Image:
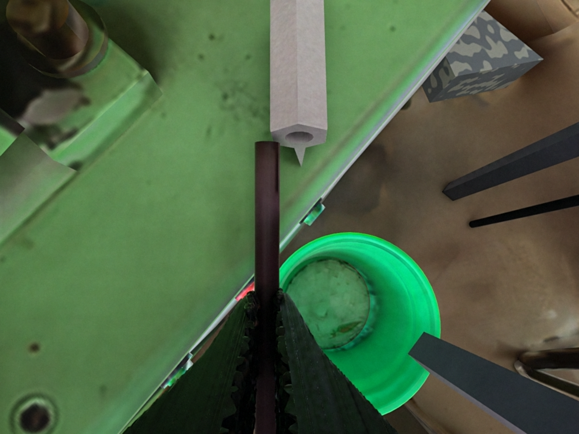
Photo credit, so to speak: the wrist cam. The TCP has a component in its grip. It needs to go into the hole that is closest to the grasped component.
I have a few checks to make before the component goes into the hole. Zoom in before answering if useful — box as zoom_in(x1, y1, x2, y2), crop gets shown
zoom_in(180, 100, 320, 240)
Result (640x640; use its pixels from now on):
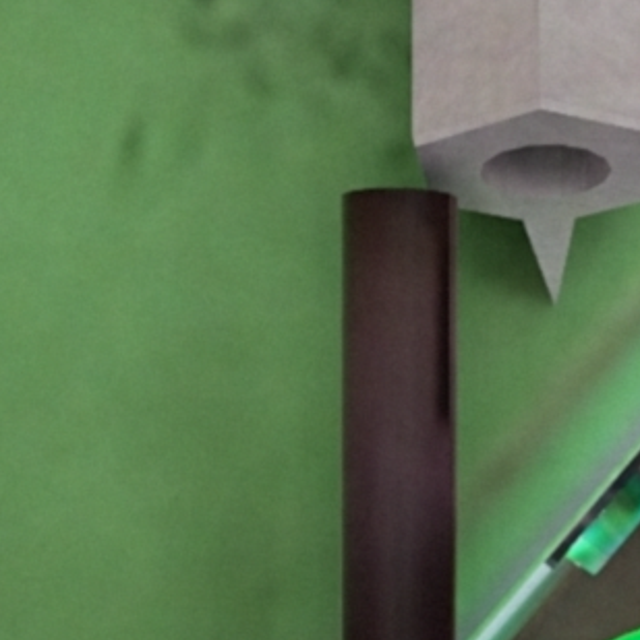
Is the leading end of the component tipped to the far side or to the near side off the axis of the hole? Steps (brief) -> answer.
If it were straight, the component would be seen about 68° from end-on
It's seen about 80° from end-on
Its back end leans 80 - 68 = 12° to the far side, so its leading end points to the near side
Answer: Near side
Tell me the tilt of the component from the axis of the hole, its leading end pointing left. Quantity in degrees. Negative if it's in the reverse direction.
-1
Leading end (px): x=398, y=197
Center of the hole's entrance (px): x=545, y=172
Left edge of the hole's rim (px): x=479, y=172
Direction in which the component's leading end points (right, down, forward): [0.01, -1.00, -0.06]
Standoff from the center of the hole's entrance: 1.9 mm
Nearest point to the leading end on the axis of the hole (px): x=545, y=199
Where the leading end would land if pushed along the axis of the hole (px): x=398, y=170
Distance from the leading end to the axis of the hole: 9.6 mm
